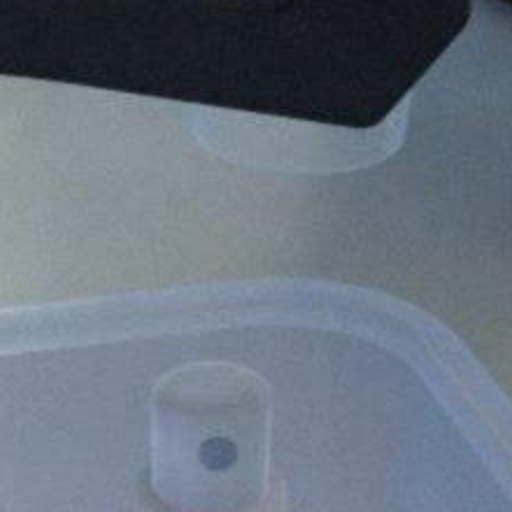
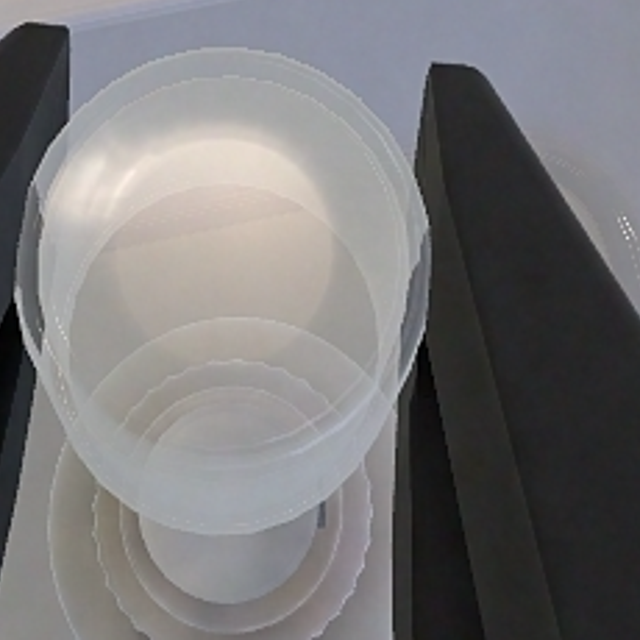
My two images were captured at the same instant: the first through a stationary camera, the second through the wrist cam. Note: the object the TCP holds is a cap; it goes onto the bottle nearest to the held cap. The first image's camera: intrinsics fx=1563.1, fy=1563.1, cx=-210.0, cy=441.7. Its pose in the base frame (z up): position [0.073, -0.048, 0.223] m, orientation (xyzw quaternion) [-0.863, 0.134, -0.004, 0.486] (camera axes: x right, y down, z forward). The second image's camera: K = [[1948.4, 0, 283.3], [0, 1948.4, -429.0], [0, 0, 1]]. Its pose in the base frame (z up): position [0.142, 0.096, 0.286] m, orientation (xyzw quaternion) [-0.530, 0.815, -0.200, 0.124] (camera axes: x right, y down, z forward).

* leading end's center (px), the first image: [294, 134]
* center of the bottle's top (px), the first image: [212, 386]
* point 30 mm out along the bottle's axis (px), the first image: [217, 143]
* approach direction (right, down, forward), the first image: [0.12, 0.84, 0.53]
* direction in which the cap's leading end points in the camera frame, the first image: [0.06, 0.83, 0.56]
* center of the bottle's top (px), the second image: [228, 500]
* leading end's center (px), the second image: [223, 343]
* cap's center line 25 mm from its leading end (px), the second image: [224, 255]
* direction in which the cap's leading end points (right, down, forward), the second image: [-0.03, 0.52, 0.85]
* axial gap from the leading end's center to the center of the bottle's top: 31 mm
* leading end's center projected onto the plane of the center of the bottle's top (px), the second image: [230, 385]
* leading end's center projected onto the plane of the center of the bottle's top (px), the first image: [282, 385]

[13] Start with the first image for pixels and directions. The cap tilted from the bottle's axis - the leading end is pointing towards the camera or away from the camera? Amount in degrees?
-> away, 1°

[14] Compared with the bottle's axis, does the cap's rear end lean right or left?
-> right
